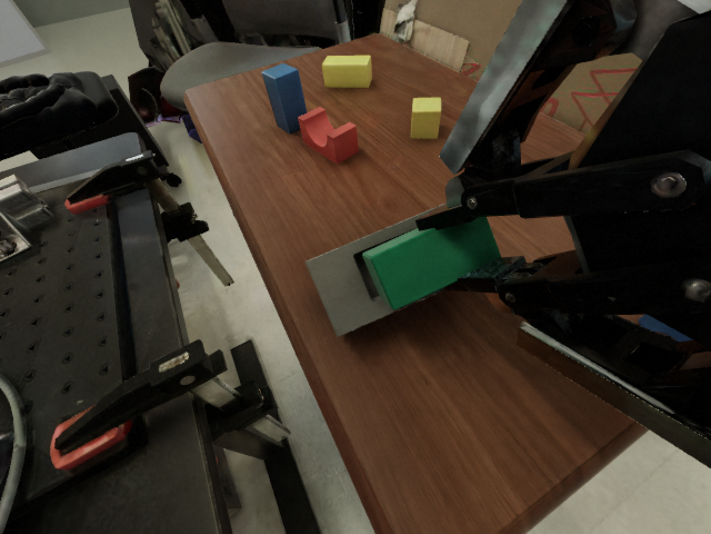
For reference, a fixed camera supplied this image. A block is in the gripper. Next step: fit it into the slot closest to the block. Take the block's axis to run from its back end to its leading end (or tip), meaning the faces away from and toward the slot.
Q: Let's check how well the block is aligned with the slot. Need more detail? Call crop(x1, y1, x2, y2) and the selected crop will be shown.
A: crop(340, 150, 560, 370)
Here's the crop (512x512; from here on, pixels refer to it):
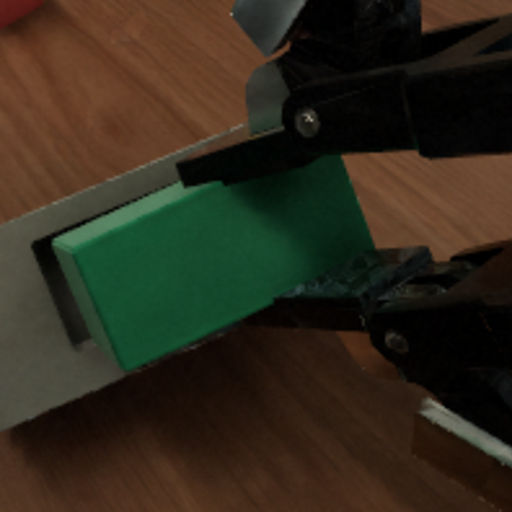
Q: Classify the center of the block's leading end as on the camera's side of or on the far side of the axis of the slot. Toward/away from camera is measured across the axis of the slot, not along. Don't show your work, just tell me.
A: Far side
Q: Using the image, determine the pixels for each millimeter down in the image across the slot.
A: 4.1
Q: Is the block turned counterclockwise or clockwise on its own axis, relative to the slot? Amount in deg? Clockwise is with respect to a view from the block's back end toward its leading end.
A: 1.7° counterclockwise
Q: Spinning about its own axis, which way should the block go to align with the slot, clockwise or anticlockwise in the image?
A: It should go clockwise.
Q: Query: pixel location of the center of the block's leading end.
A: (183,242)
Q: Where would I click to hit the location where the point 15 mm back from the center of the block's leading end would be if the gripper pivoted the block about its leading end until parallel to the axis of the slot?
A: (202,242)
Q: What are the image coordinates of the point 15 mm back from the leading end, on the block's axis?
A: (204,246)
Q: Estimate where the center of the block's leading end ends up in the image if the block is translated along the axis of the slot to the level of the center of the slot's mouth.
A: (178,242)
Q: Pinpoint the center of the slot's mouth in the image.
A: (165,251)
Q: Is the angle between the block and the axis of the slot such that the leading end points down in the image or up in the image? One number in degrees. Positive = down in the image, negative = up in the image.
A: -3.5
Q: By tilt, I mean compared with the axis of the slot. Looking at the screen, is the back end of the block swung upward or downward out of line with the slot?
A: downward
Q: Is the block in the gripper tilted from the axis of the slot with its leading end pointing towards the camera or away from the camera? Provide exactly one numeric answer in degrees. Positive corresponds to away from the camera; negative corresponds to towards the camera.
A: -1.9
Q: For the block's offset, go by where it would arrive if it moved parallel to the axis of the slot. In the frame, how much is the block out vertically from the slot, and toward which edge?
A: 2 mm, toward the top edge
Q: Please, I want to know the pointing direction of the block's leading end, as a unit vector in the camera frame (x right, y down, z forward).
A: [-0.12, -0.10, 0.99]
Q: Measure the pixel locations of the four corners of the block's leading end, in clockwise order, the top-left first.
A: (48,240), (270,139), (311,245), (95,346)
